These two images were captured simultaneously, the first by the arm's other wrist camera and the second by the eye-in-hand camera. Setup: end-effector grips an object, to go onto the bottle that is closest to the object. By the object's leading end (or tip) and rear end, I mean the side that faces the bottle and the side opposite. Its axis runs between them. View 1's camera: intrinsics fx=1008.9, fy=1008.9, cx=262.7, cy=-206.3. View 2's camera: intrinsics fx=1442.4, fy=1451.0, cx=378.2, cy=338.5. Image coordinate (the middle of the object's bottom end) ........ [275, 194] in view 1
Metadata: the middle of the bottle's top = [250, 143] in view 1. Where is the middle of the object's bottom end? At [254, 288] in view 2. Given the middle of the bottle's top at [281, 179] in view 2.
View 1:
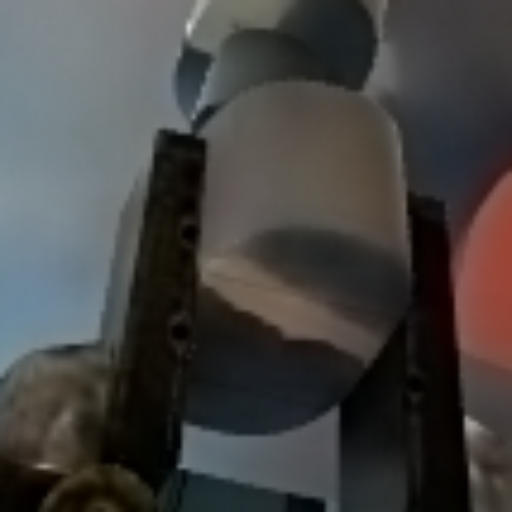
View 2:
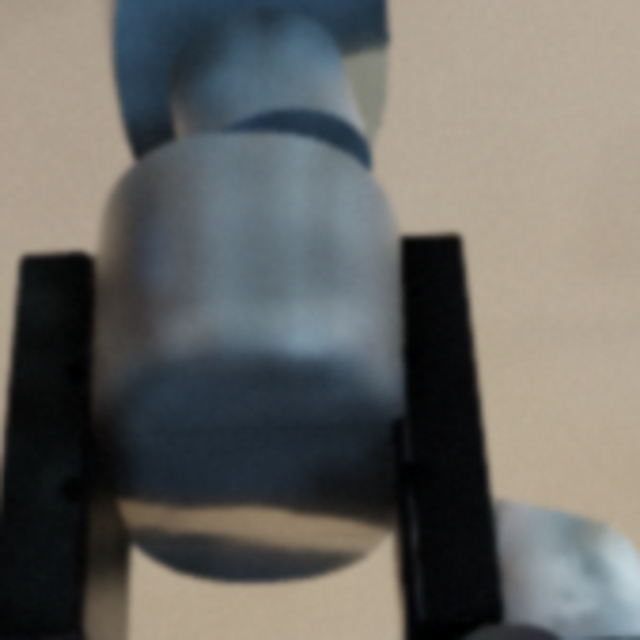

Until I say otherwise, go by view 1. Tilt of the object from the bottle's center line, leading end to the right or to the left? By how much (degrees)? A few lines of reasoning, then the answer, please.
Leading end at [275, 194]
20 mm back along its center line: [272, 339]
If it were straight, that would be at [239, 337]
The difference has a component of 32.6 px to the right
At about 8.48 px/mm, that's 32.6 / 8.48 = 3.8 mm
Its rear end leans asin(3.8 / 20) = 11° that way, so its leading end points to the left
Final answer: left, 11°

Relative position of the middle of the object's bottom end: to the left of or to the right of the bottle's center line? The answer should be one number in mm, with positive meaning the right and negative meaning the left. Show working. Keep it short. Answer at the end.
Leading end at [275, 194], bottle at [250, 143]
Gap along the axis ≈ 9.1 mm
Pushed straight on, it lands at [288, 139]
Its miss has a component of 36.3 px to the right
Scale that way ≈ 6.98 px/mm
Offset = 36.3 / 6.98 = 5.2 mm
Final answer: 5.2

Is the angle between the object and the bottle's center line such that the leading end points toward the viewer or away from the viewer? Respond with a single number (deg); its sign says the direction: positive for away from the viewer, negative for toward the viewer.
3

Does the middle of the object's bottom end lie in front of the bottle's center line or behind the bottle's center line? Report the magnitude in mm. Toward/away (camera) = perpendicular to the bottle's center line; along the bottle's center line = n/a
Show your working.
View 1: leading end at [275, 194], bottle at [250, 143]
View 2: leading end at [254, 288], bottle at [281, 179]
Let g be the gap along the axis, d the offset away from view 1's camera, and s the offset to the right in view 1
s ≈ 5.2 mm
In view 1 it looks 5.2 mm out along the axis: 0.81 g + 0.59 d - 0.01 s = 5.2
In view 2 it looks 9.2 mm out along the axis: 0.73 g - 0.68 d + 0.03 s = 9.2
Solving: g = 9.1 mm, d = -3.6 mm
Final answer: in front, 3.6 mm

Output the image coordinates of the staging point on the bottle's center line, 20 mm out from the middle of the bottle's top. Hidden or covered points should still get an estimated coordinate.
[213, 270]

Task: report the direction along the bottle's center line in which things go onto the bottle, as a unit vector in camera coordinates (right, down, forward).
[0.22, -0.54, 0.81]

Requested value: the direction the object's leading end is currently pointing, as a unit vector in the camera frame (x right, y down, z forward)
[0.03, -0.53, 0.85]

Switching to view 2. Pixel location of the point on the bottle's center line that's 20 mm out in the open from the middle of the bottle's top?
[324, 342]

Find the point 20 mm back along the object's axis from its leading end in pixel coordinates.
[255, 480]

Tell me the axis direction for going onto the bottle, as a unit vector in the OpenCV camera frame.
[-0.23, -0.78, 0.59]

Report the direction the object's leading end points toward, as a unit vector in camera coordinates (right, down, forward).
[-0.05, -0.85, 0.53]

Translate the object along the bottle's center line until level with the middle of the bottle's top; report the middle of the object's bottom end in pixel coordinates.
[237, 217]

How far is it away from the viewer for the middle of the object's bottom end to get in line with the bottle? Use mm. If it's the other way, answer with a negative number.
-3.8

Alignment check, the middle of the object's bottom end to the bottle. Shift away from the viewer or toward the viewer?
toward
